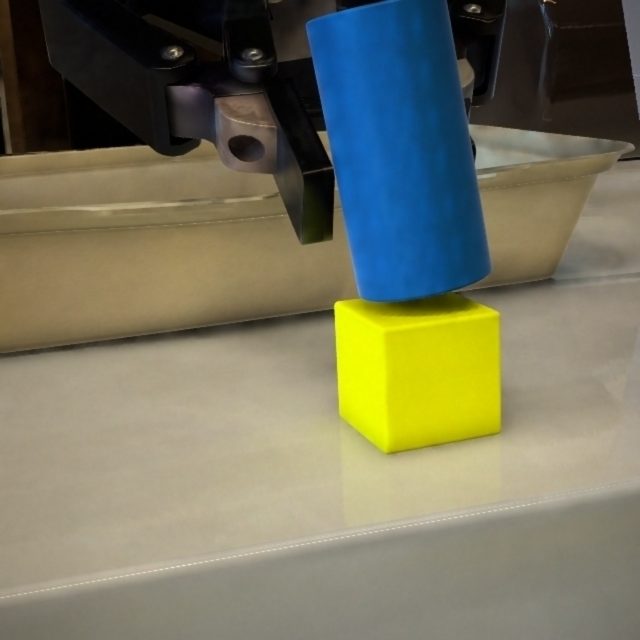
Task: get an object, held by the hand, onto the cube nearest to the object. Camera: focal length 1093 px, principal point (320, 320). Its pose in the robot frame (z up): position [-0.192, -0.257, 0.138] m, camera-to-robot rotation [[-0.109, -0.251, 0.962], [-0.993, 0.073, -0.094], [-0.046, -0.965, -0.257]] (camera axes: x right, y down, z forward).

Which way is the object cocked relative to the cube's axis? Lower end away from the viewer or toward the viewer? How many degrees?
Toward, 2°

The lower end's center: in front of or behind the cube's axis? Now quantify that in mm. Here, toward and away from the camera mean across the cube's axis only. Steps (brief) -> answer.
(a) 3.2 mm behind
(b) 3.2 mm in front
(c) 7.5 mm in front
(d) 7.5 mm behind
Lower end at (425, 284), cube at (414, 305)
Gap along the axis ≈ 4.0 mm
Pushed straight on, it lands at (426, 301)
Its miss has a component of 3.6 px away from the viewer
Scale that way ≈ 1.11 px/mm
Offset = 3.6 / 1.11 = 3.2 mm
Final answer: a

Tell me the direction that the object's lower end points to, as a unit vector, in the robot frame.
[-0.07, -0.16, -0.99]

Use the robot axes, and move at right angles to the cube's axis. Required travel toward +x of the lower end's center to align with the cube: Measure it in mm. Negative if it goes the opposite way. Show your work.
Move to the right ≈ -2.5 mm, along [-0.19, -0.98, 0.00]
Move away from the viewer ≈ -3.3 mm, along [0.98, -0.19, 0.00]
x: -2.5 × -0.19 + -3.3 × 0.98 = -2.8 mm
Final answer: -2.8

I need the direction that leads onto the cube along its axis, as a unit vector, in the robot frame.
[0.00, 0.00, -1.00]

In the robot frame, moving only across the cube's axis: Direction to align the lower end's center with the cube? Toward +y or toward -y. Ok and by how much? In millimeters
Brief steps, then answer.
Move to the right ≈ -2.5 mm, along [-0.19, -0.98, 0.00]
Move away from the viewer ≈ -3.3 mm, along [0.98, -0.19, 0.00]
y: -2.5 × -0.98 + -3.3 × -0.19 = 3.1 mm
Final answer: +y, 3.1 mm

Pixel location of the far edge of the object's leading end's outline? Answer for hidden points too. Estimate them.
(425, 271)

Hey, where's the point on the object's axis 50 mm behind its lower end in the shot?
(381, 58)

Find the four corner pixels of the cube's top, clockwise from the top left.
(332, 300), (443, 285), (502, 311), (380, 329)

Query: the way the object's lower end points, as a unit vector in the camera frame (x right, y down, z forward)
[0.21, 0.96, 0.20]

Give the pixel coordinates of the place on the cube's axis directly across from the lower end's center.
(414, 288)
